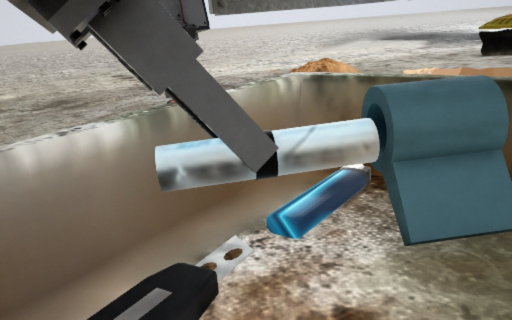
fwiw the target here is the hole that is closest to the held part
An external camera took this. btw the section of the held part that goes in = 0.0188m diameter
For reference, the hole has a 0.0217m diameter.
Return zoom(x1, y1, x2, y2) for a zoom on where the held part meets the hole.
zoom(260, 20, 460, 220)
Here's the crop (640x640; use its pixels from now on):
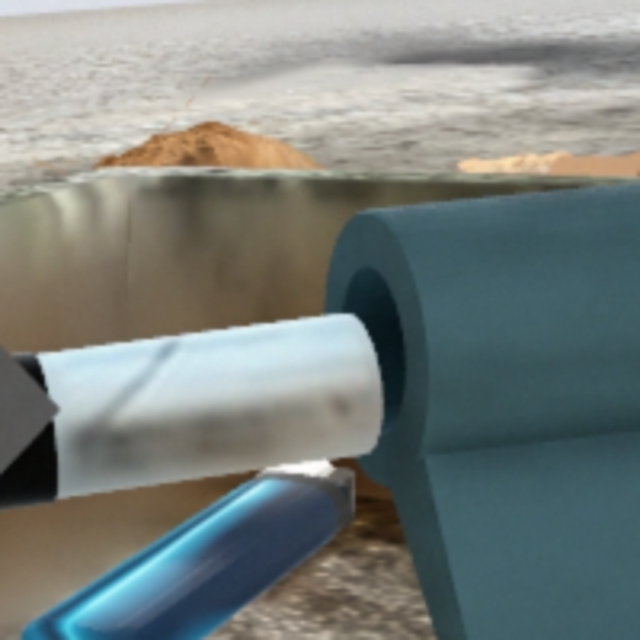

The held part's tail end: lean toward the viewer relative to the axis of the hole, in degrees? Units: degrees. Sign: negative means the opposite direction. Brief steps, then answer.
Leading end at (357, 383)
30 mm back along its center line: (135, 415)
If it were straight, that would be at (135, 408)
The difference has a component of 0.8 px away from the viewer
At about 1.61 px/mm, that's 0.8 / 1.61 = 0.5 mm
Its tail end leans asin(0.5 / 30) = 1° that way, so its leading end points toward the viewer
Answer: -1

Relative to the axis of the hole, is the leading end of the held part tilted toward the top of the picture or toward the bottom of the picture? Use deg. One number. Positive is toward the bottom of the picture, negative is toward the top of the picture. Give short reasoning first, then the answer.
Leading end at (357, 383)
30 mm back along its center line: (135, 415)
If it were straight, that would be at (135, 408)
The difference has a component of 6.8 px toward the bottom of the picture
At about 7.68 px/mm, that's 6.8 / 7.68 = 0.9 mm
Its tail end leans asin(0.9 / 30) = 2° that way, so its leading end points toward the top of the picture
Answer: -2

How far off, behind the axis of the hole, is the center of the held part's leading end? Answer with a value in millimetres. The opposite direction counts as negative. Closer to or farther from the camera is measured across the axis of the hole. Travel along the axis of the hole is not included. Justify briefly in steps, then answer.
Leading end at (357, 383), hole at (372, 350)
Gap along the axis ≈ 0.9 mm
Pushed straight in, it lands at (363, 382)
Its miss has a component of 12.0 px away from the viewer
Scale that way ≈ 2.79 px/mm
Offset = 12.0 / 2.79 = 4.3 mm
Answer: +4.3

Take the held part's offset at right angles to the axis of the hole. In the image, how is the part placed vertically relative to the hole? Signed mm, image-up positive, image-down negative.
-4.1 mm

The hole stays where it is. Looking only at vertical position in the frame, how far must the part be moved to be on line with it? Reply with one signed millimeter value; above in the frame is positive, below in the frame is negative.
+4.1 mm

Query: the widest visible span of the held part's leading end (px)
143

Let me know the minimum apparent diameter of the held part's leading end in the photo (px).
49

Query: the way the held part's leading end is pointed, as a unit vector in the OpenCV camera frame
[0.99, -0.14, 0.09]

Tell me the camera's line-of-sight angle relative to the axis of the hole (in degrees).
69

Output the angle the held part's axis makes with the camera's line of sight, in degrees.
71

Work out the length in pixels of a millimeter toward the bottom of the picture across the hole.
7.7

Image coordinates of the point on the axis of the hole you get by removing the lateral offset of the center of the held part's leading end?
(365, 351)

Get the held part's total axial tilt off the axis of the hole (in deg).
2
